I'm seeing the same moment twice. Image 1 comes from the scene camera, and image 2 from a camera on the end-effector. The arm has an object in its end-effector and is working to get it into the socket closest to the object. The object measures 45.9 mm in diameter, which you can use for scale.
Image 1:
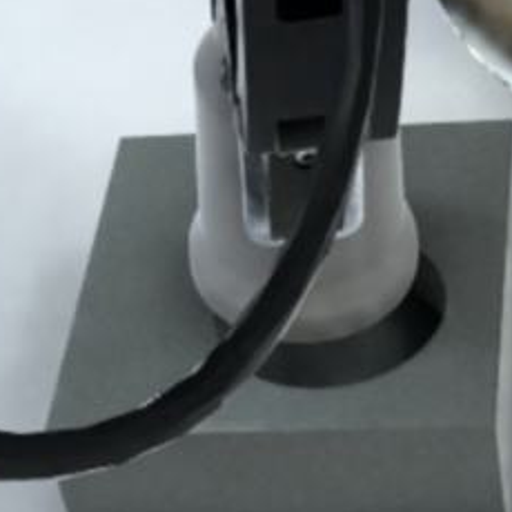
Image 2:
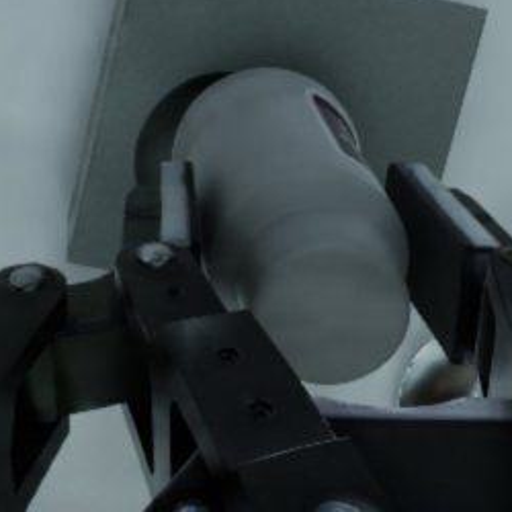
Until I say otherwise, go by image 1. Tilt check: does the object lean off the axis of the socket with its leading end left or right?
Left
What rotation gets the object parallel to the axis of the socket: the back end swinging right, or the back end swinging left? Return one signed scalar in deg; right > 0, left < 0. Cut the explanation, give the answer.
-5
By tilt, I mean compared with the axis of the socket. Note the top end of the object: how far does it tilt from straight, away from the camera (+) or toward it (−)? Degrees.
-6°
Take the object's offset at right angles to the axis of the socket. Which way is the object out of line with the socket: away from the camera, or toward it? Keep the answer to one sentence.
It is out of line away from the camera.
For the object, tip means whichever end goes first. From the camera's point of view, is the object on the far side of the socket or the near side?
The far side
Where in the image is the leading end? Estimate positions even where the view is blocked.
(304, 262)
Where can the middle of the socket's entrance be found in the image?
(329, 306)
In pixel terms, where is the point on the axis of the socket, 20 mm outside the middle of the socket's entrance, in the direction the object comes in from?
(315, 230)
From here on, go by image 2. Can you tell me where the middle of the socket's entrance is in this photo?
(224, 161)
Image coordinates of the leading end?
(262, 153)
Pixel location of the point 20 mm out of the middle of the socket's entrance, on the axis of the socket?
(241, 186)
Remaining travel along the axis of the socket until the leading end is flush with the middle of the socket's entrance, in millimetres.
5.3 mm
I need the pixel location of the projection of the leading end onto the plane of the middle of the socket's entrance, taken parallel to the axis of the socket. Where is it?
(257, 147)
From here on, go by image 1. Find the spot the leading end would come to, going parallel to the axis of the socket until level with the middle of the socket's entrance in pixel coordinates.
(307, 281)
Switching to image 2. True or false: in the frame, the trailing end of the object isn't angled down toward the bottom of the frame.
False
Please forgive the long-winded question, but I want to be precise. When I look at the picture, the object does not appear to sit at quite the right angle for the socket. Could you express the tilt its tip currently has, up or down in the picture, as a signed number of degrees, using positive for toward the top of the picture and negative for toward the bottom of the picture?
+5°
